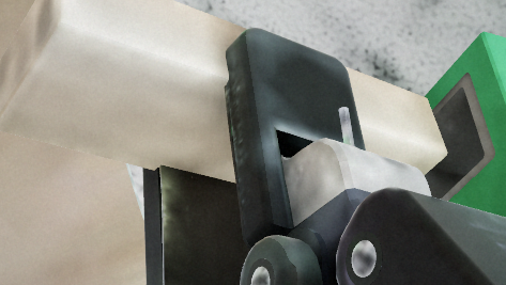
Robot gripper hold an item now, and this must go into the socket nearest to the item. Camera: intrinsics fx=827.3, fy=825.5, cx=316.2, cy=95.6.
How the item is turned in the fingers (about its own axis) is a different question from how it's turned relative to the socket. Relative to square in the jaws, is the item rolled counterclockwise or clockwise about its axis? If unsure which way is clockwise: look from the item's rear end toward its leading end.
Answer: Counterclockwise
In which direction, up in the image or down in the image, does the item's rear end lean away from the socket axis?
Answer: Up
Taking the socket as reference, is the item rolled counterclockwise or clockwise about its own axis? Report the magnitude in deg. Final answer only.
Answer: 4° counterclockwise
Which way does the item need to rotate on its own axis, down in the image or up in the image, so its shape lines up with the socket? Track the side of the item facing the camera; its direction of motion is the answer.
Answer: Down
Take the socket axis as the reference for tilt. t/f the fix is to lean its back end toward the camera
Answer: false
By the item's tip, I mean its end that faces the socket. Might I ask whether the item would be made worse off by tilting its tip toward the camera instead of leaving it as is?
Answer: No
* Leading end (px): [397, 162]
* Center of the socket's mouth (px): [434, 159]
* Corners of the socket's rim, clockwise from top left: [462, 85], [485, 156], [407, 230], [391, 162]
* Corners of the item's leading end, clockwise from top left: [352, 169], [428, 96], [450, 154], [367, 227]
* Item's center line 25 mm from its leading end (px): [296, 130]
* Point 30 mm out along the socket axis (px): [303, 133]
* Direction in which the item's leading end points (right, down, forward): [0.79, 0.28, 0.54]
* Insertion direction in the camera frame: [0.88, 0.20, 0.43]
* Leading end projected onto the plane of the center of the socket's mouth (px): [431, 168]
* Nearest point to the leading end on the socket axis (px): [401, 153]
